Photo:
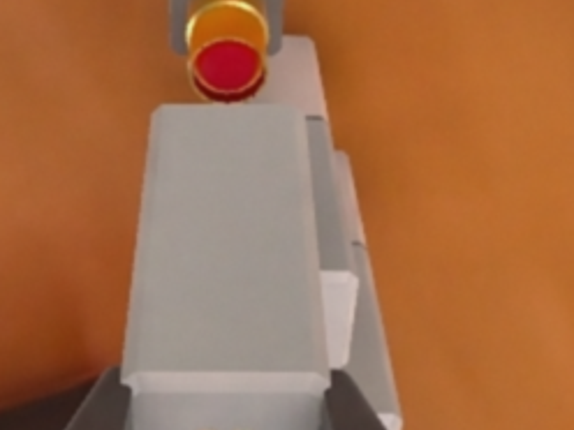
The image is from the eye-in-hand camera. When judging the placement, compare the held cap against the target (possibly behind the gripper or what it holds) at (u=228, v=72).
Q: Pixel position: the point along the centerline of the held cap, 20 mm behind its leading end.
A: (227, 270)
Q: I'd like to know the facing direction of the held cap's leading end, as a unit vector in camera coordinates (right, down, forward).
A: [0.00, -0.52, 0.85]
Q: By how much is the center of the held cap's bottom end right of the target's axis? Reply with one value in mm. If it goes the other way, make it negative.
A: -0.2
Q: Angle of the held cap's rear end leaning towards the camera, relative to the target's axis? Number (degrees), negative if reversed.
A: -6.0
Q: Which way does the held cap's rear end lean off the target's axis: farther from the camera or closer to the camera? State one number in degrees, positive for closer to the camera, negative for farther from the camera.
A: -6.0
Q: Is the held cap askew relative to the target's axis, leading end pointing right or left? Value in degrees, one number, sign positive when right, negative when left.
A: 1.0
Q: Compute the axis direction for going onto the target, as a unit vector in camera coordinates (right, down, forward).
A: [-0.02, -0.43, 0.90]
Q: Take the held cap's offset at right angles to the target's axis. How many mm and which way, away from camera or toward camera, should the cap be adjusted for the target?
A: 1.9 mm toward the camera.
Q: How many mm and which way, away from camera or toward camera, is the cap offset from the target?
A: 1.9 mm away from the camera.
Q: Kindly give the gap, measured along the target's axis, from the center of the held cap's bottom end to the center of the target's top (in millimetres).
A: 21.9
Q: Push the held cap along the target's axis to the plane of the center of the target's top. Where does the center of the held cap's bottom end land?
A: (227, 81)
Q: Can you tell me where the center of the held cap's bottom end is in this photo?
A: (228, 161)
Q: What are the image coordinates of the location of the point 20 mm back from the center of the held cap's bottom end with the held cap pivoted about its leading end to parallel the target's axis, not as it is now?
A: (229, 258)
